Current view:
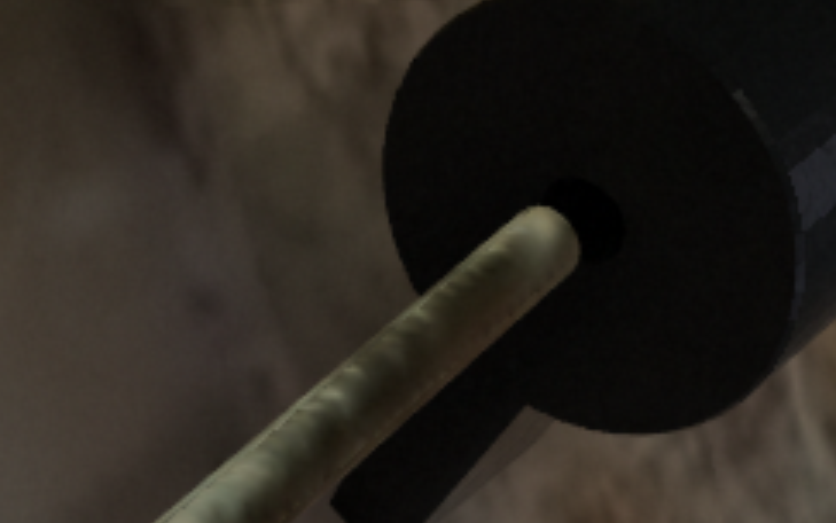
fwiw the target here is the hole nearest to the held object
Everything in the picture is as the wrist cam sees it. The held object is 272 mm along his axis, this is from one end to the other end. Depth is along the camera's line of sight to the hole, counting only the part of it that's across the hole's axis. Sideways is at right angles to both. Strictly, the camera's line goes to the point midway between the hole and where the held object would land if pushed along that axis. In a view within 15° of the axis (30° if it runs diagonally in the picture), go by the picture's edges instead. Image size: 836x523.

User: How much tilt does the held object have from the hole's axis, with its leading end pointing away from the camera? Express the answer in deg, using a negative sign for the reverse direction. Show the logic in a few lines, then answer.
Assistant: Leading end at [547, 241]
30 mm back along its center line: [250, 466]
If it were straight, that would be at [269, 450]
The difference has a component of 25.0 px away from the camera
At about 13.47 px/mm, that's 25.0 / 13.47 = 1.9 mm
Its tail end leans asin(1.9 / 30) = 4° that way, so its leading end points toward the camera
Answer: -4
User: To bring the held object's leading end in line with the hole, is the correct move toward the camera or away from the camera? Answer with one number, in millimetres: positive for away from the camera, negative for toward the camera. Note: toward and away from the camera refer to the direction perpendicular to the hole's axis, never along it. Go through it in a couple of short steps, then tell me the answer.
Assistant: Leading end at [547, 241], hole at [582, 220]
Gap along the axis ≈ 6.1 mm
Pushed straight in, it lands at [597, 204]
Its miss has a component of 21.4 px toward the camera
Scale that way ≈ 13.14 px/mm
Offset = 21.4 / 13.14 = 1.6 mm
Answer: 1.6
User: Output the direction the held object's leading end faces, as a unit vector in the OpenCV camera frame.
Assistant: [0.60, -0.40, 0.69]
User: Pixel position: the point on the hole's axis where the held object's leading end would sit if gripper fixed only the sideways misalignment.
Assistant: [532, 257]
